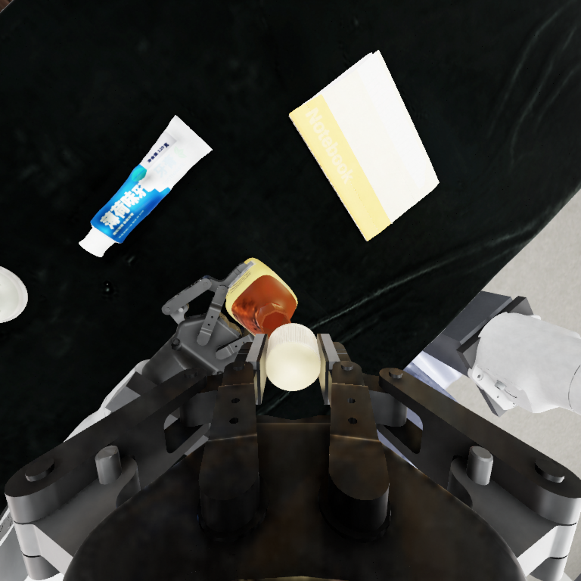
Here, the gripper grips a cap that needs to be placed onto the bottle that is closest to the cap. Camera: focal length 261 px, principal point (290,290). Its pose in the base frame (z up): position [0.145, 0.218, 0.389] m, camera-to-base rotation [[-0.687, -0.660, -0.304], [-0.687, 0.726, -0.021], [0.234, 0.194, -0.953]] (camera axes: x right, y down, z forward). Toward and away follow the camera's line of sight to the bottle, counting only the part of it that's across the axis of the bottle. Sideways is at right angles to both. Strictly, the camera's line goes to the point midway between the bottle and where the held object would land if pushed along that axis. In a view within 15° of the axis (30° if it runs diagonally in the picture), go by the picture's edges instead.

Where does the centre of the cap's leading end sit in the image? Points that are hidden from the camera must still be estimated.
(293,346)
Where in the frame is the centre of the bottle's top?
(276,325)
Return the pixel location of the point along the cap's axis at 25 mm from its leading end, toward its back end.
(293,367)
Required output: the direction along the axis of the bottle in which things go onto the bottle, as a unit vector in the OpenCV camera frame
[-0.23, -0.19, 0.95]
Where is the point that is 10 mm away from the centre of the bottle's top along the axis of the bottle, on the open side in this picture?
(278,330)
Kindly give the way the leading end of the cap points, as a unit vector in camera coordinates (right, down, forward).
[0.01, -0.25, 0.97]
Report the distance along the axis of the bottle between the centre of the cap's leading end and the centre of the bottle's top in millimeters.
37.3 mm
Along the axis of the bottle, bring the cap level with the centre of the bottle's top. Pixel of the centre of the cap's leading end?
(281,326)
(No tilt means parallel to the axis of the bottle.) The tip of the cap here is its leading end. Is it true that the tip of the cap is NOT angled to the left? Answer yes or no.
yes
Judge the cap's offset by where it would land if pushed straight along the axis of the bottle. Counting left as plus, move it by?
3.0 mm
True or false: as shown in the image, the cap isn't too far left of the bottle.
True
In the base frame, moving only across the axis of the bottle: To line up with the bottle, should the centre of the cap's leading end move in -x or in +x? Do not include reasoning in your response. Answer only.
+x
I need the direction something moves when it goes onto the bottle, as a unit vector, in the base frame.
[0.00, 0.00, -1.00]
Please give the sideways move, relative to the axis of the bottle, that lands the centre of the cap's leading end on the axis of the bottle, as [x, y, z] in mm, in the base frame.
[3.5, 2.1, 0.0]
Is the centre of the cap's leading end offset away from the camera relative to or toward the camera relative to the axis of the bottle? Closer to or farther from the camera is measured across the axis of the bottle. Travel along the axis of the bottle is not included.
Away
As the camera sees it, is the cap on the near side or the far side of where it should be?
the far side
